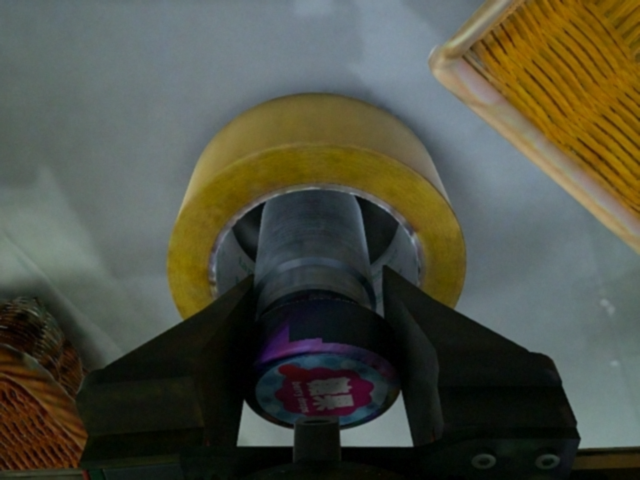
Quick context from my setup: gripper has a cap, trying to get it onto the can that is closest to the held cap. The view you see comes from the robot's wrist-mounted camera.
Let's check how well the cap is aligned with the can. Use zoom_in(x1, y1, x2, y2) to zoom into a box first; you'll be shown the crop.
zoom_in(220, 230, 440, 450)
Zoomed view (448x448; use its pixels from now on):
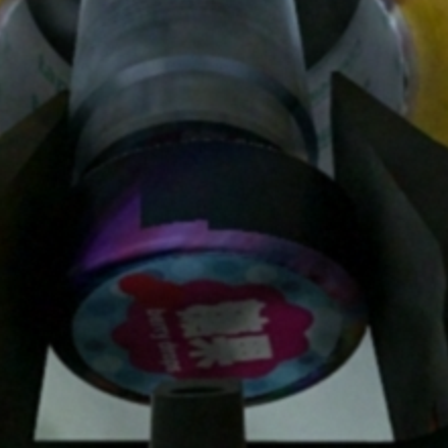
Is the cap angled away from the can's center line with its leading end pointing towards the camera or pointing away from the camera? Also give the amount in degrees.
towards, 10 degrees
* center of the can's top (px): (192, 216)
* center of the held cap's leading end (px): (204, 239)
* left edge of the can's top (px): (68, 220)
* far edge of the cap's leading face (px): (206, 324)
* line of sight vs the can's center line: 42 degrees
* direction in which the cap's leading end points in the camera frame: [-0.02, -0.69, 0.73]
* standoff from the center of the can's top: 5 mm
